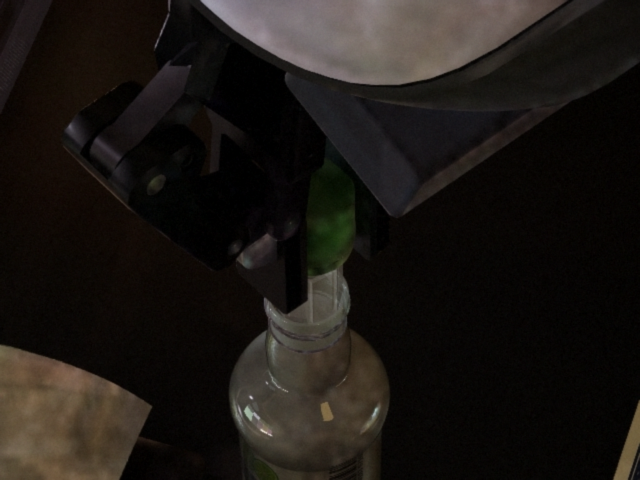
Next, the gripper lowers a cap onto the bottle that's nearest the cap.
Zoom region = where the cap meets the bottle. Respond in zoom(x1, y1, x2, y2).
zoom(210, 150, 390, 330)
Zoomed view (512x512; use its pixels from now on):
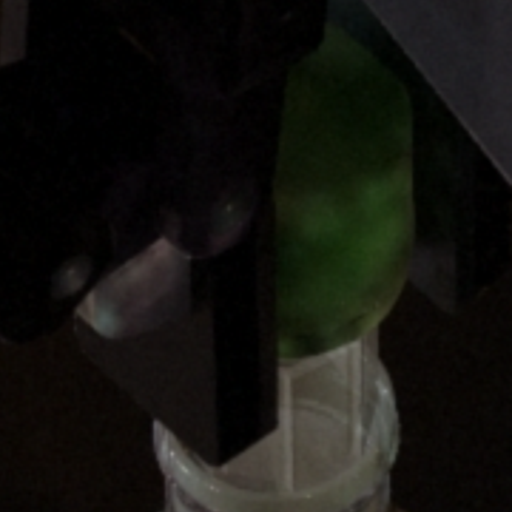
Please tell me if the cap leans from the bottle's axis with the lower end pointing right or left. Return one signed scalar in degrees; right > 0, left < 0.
-1
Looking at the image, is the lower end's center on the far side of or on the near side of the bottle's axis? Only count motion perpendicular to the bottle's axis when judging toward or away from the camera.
near side
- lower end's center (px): (280, 258)
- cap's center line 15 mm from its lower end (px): (279, 161)
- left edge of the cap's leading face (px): (151, 260)
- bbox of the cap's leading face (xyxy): [152, 157, 408, 360]
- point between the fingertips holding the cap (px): (293, 312)
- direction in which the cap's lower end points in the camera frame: [0.00, 0.61, 0.79]
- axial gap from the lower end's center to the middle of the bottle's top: 8.3 mm
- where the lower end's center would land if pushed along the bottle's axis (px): (281, 310)
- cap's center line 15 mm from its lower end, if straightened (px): (278, 160)
